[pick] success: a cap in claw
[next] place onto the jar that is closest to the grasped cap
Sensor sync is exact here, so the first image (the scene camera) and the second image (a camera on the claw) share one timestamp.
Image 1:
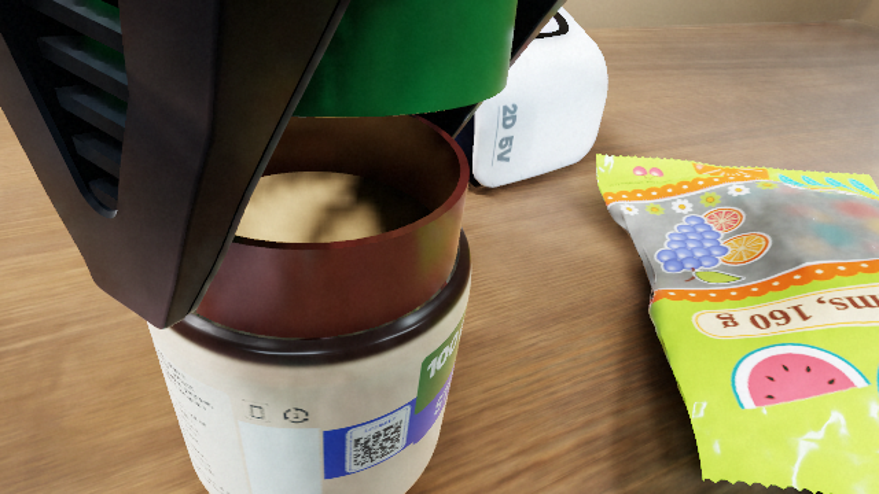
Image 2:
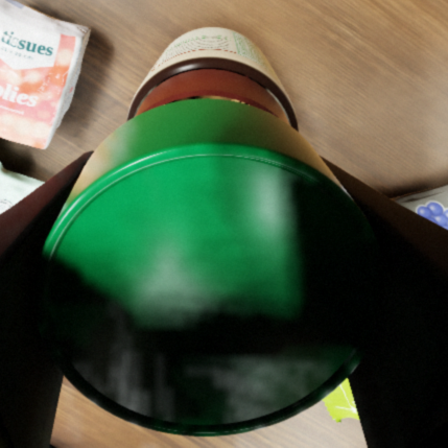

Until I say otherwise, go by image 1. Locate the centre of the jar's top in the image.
[312, 153]
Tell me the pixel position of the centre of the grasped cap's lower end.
[305, 59]
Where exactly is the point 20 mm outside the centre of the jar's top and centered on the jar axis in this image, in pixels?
[308, 44]
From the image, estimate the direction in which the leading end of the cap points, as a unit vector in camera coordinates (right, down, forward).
[-0.09, 0.87, 0.48]
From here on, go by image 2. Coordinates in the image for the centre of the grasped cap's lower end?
[204, 223]
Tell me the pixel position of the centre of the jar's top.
[208, 177]
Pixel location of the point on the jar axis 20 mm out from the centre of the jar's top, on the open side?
[206, 232]
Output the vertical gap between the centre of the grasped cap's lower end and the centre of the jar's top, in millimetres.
17.5 mm
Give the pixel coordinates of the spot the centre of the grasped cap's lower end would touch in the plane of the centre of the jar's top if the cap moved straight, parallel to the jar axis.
[206, 176]
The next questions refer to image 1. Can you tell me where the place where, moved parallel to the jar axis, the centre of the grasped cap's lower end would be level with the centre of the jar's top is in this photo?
[309, 154]
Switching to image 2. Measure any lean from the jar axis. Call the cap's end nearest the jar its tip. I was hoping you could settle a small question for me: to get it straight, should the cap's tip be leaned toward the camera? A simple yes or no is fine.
Yes
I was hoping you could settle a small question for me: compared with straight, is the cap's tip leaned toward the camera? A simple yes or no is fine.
No
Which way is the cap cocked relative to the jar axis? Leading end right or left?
left
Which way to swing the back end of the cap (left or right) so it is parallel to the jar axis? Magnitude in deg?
left, 6°
